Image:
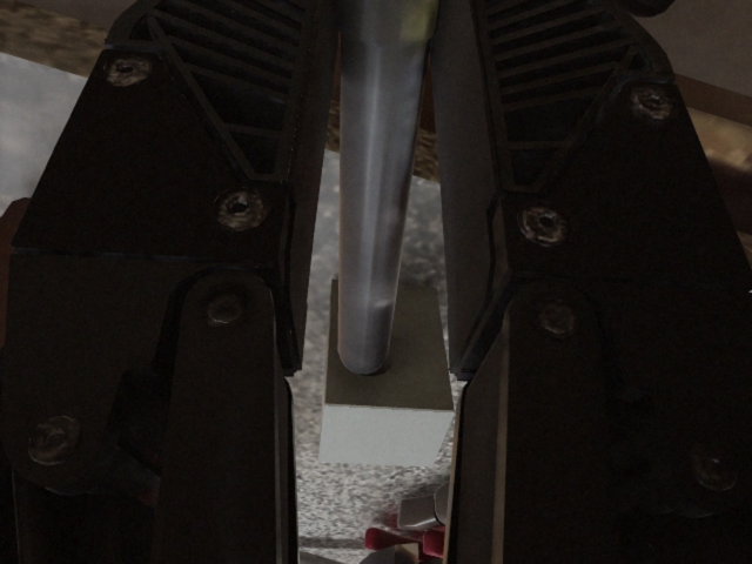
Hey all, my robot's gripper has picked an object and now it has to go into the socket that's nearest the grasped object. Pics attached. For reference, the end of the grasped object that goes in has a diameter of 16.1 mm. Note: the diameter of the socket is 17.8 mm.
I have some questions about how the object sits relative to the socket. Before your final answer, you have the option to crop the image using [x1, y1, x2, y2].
[140, 220, 440, 520]
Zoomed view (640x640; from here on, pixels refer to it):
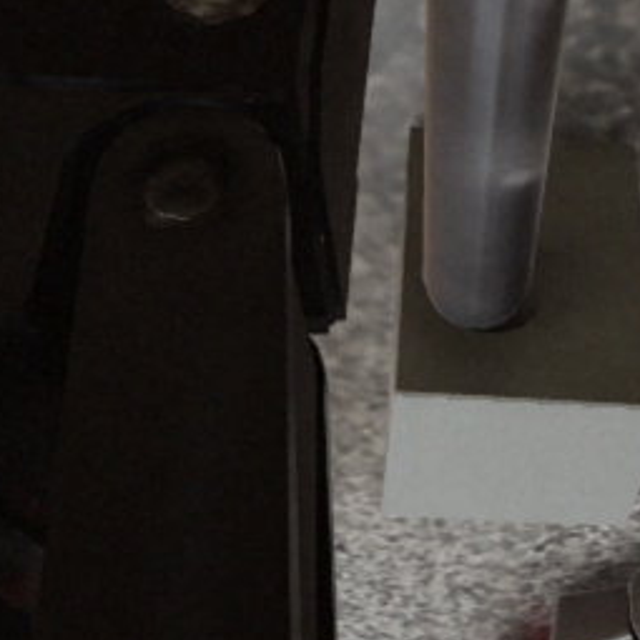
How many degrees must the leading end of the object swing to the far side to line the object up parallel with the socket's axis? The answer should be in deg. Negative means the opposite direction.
-1
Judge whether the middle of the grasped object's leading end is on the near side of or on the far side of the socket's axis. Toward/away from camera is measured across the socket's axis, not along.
near side
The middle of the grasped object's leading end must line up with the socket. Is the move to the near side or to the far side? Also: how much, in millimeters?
7 mm to the far side
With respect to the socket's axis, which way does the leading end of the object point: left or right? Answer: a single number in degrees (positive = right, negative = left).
4
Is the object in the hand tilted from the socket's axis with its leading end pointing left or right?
right
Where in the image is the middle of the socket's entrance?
(488, 286)
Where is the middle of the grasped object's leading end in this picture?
(476, 290)
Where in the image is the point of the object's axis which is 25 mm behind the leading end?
(484, 174)
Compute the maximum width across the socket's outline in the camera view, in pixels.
115
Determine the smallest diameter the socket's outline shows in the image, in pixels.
89
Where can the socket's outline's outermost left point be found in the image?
(431, 275)
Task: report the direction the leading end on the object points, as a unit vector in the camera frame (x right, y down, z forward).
[-0.06, 0.71, 0.70]
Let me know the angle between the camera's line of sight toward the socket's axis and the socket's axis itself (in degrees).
39
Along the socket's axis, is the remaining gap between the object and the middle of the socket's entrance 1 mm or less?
no
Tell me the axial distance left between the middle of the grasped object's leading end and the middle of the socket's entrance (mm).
7
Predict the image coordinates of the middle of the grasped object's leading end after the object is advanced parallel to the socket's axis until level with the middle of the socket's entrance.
(471, 317)
